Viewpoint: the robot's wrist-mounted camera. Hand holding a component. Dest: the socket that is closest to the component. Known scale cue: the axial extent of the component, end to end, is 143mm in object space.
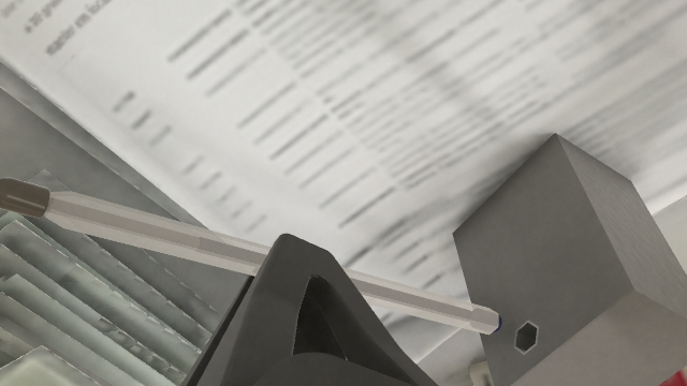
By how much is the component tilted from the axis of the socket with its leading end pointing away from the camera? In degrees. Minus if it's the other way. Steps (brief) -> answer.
If it were straight, the component would be seen about 52° from end-on
It's seen about 42° from end-on
Its back end leans 52 - 42 = 10° towards the camera, so its leading end points away from the camera
So: +10
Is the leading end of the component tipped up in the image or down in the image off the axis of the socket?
up
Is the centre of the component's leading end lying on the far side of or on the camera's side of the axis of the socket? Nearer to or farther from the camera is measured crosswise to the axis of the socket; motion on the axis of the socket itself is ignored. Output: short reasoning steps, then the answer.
Leading end at (494, 322), socket at (526, 337)
Gap along the axis ≈ 6.2 mm
Pushed straight in, it lands at (510, 330)
Its miss has a component of 17.4 px away from the camera
Scale that way ≈ 2.3 px/mm
Offset = 17.4 / 2.3 = 7.6 mm
So: far side
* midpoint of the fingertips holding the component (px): (293, 257)
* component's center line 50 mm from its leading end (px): (363, 288)
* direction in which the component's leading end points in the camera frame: [0.78, 0.27, 0.57]
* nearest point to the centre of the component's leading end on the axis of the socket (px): (510, 329)
